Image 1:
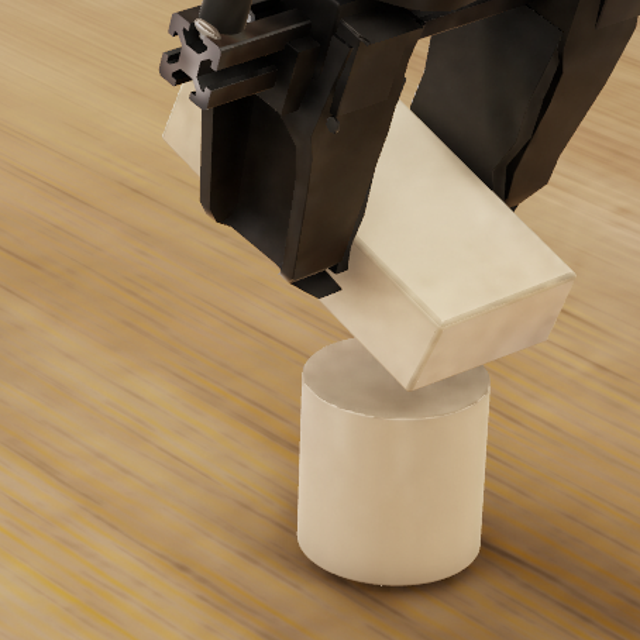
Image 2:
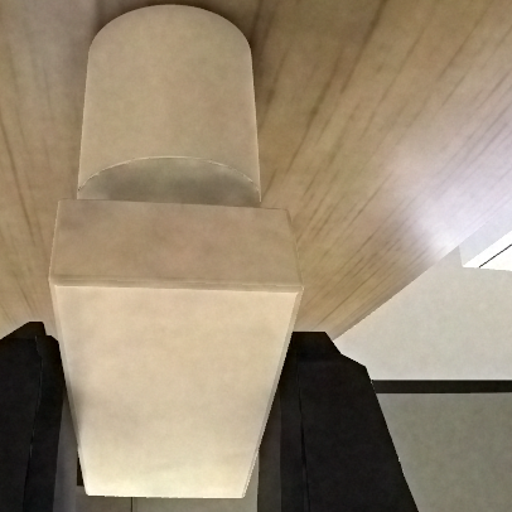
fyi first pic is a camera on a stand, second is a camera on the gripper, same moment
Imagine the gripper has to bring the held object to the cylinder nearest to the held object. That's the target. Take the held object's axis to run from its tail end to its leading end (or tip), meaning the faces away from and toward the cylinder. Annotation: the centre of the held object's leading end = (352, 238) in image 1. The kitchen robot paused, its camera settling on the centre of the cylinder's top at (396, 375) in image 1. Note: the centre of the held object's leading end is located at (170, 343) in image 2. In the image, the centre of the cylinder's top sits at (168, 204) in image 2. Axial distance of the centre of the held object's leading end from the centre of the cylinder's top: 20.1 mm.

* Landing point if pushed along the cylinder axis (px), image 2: (170, 230)
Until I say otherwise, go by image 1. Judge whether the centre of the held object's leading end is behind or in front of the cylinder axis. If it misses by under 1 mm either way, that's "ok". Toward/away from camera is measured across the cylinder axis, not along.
Behind
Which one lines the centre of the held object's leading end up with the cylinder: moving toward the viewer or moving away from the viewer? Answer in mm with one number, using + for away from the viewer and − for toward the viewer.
-7
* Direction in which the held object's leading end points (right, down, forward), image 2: [0.03, -0.79, 0.62]
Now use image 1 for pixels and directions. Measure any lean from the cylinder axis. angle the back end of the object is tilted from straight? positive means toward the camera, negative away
+16°
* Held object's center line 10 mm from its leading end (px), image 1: (373, 191)
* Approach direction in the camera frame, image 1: [0.01, 0.88, 0.47]
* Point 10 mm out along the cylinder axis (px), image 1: (399, 317)
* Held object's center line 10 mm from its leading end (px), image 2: (169, 395)
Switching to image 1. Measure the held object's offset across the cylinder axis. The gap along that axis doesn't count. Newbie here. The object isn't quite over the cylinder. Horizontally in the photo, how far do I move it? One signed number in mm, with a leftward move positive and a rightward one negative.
-8 mm
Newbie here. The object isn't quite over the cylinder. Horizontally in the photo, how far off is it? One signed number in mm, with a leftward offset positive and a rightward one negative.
+8 mm
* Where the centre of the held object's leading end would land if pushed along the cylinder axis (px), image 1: (348, 354)
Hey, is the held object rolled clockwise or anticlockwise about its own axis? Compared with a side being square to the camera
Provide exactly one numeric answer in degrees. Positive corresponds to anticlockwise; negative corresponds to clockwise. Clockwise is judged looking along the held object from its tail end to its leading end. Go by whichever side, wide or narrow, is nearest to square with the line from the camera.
-33
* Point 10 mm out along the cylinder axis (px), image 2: (168, 263)
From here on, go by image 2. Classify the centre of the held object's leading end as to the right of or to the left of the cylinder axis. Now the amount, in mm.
0 mm
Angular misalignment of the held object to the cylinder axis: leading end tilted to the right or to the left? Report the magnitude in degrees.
0°
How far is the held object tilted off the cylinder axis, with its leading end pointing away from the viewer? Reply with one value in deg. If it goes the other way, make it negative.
23
